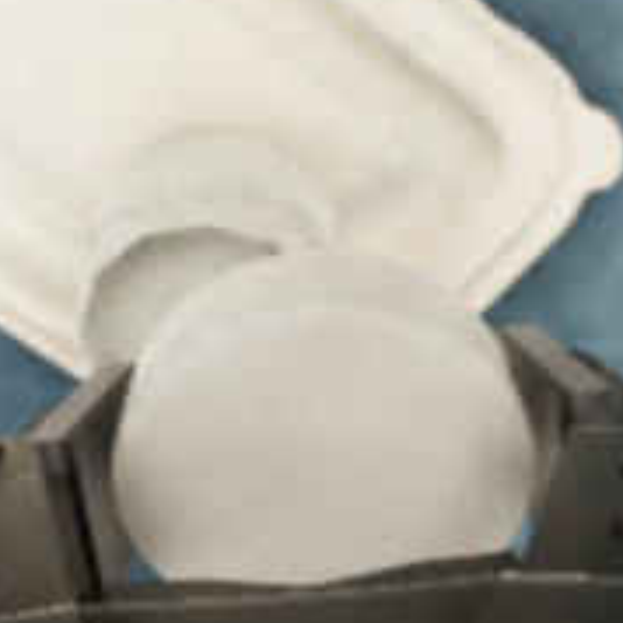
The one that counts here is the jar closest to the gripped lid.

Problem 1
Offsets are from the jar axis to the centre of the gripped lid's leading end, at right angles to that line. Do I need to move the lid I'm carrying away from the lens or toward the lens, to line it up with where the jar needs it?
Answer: I need to move it away from the lens.
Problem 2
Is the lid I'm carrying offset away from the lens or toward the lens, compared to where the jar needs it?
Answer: It's offset toward the lens.
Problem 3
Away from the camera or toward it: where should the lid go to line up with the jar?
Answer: Away from it
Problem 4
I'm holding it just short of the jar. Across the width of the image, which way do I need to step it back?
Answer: To the left.
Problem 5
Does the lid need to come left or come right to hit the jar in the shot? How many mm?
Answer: Left, 18.7 mm
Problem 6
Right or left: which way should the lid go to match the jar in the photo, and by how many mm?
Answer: Left, 18.7 mm
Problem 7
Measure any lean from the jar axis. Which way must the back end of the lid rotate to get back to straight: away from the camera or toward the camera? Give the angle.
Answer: Away from the camera, 2°
